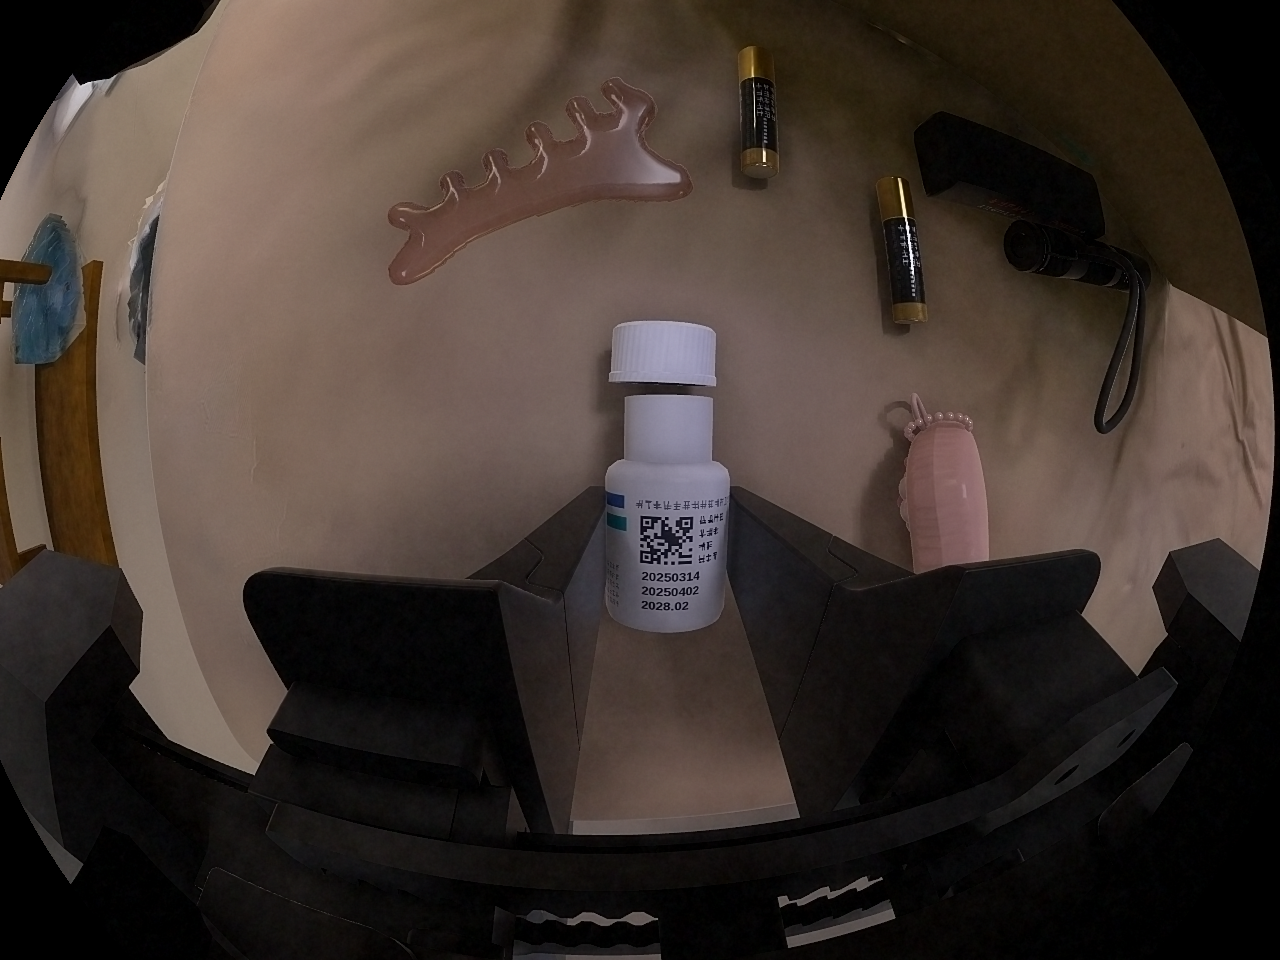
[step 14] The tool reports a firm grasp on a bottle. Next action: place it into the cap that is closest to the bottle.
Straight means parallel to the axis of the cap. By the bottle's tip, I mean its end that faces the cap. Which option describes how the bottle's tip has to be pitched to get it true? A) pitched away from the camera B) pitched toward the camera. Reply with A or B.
B

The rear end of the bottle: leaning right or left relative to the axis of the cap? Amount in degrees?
right, 2°

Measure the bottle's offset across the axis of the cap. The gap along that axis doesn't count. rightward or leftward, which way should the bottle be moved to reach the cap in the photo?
leftward

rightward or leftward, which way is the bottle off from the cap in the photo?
rightward
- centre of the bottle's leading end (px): (668, 397)
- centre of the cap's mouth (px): (662, 383)
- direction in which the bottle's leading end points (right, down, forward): [0.01, -0.99, -0.10]
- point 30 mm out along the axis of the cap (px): (656, 510)
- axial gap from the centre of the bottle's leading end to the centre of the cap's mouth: 3.2 mm
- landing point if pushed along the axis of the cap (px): (669, 383)
